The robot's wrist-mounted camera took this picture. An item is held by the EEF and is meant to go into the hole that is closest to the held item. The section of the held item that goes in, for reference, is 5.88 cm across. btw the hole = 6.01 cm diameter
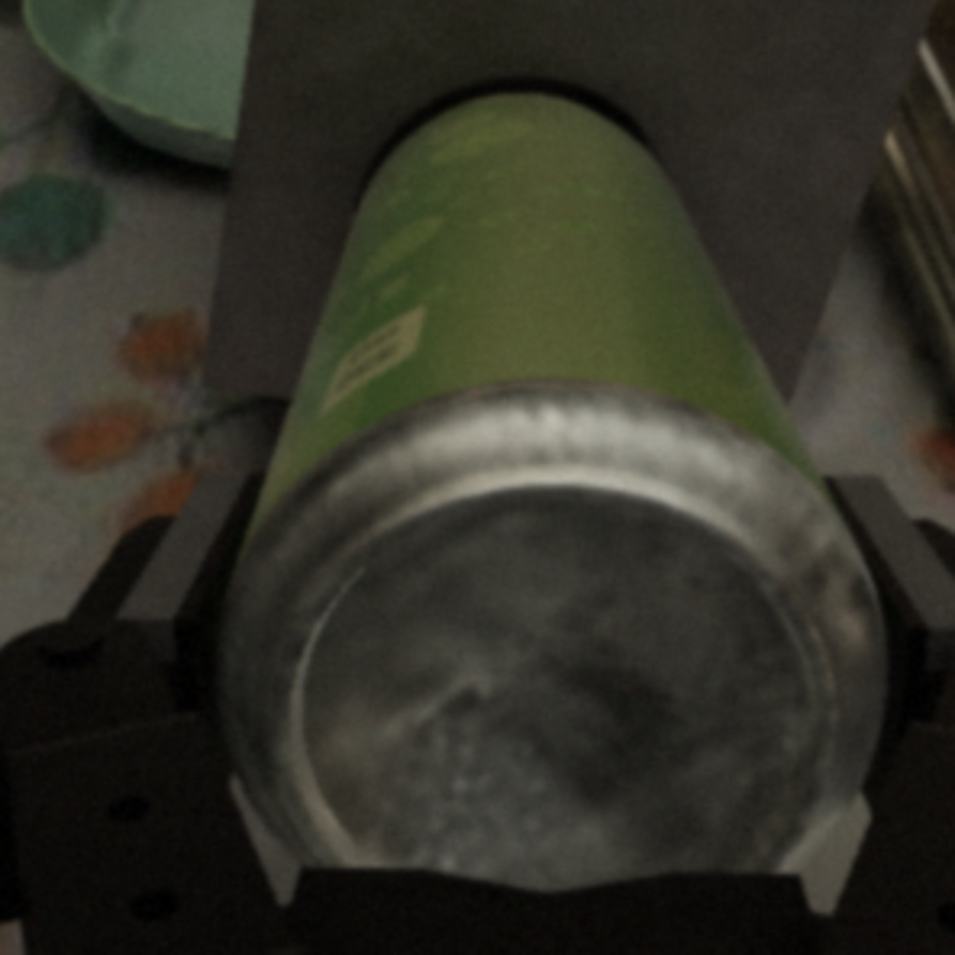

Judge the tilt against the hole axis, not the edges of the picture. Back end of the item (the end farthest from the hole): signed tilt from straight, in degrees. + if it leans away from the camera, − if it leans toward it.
-11°

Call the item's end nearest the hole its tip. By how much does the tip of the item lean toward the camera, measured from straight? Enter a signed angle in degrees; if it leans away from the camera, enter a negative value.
-11°

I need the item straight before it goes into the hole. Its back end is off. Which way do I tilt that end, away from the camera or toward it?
Away from the camera.

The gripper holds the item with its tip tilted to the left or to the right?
The tip is tilted to the right.
